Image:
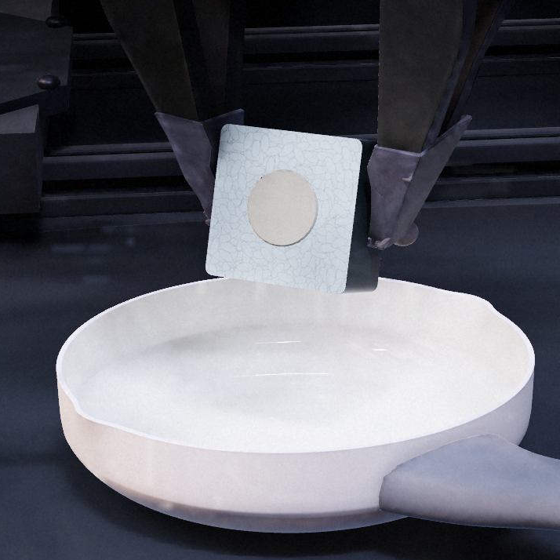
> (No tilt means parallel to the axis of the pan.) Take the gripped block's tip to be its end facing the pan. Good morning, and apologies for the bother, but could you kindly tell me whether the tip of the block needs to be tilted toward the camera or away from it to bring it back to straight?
Away

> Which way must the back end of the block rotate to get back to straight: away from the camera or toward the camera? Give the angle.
Toward the camera, 16°

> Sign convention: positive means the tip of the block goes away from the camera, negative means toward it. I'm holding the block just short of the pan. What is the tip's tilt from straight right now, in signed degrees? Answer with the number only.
-16

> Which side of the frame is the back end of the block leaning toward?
Right

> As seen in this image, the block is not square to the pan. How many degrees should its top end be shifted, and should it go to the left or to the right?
7 degrees, to the left

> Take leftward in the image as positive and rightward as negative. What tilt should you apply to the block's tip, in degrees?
-7°
